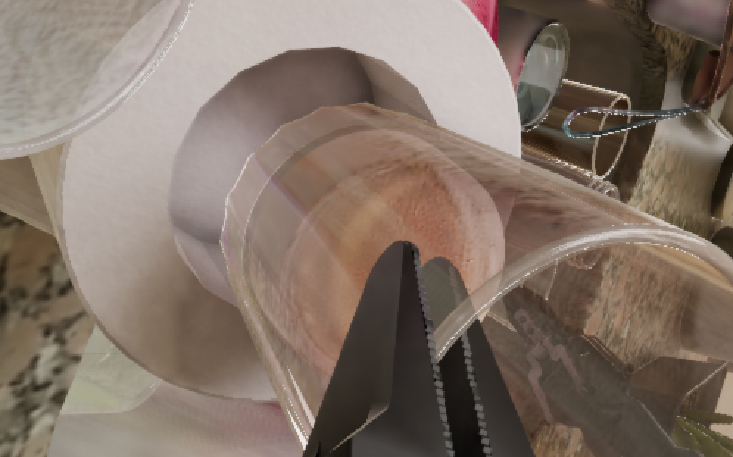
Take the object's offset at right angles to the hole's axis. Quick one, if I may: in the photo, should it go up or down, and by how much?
Up, 6 mm
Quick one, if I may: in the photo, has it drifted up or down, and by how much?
Down, 6 mm
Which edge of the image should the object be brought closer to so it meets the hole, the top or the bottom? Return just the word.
top
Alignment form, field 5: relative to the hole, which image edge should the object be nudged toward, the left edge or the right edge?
Left edge
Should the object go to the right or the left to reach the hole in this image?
The left
